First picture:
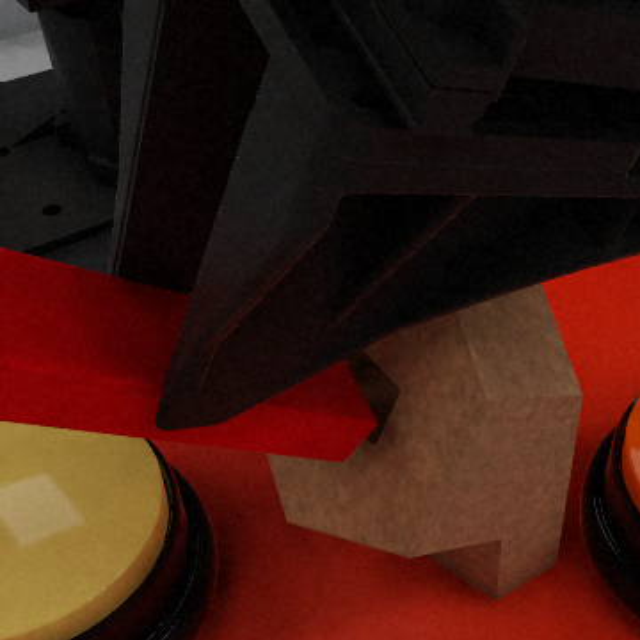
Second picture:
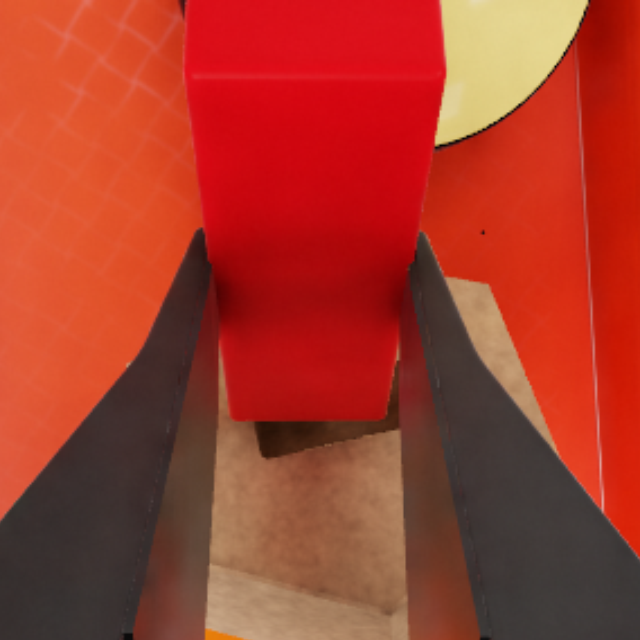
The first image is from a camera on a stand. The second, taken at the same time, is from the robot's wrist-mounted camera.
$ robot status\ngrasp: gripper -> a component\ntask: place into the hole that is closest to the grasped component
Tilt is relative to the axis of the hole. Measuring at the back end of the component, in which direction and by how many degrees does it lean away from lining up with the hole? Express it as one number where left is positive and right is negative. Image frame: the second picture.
-4°
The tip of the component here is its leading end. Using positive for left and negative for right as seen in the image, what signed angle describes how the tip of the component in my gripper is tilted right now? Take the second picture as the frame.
4°
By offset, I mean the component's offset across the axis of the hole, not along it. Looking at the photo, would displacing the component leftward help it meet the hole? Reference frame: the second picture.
No
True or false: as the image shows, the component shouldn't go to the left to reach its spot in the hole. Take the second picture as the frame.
True
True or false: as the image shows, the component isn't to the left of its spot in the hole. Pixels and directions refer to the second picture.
False
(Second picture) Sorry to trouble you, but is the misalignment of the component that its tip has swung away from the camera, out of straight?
Yes
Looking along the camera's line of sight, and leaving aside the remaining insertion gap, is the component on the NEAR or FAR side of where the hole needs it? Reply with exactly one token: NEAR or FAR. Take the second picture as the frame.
FAR
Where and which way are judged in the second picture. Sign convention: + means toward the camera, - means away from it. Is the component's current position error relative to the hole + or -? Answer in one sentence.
The error is -.
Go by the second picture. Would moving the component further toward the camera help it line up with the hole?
Yes
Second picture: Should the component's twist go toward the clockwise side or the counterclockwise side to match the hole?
counterclockwise
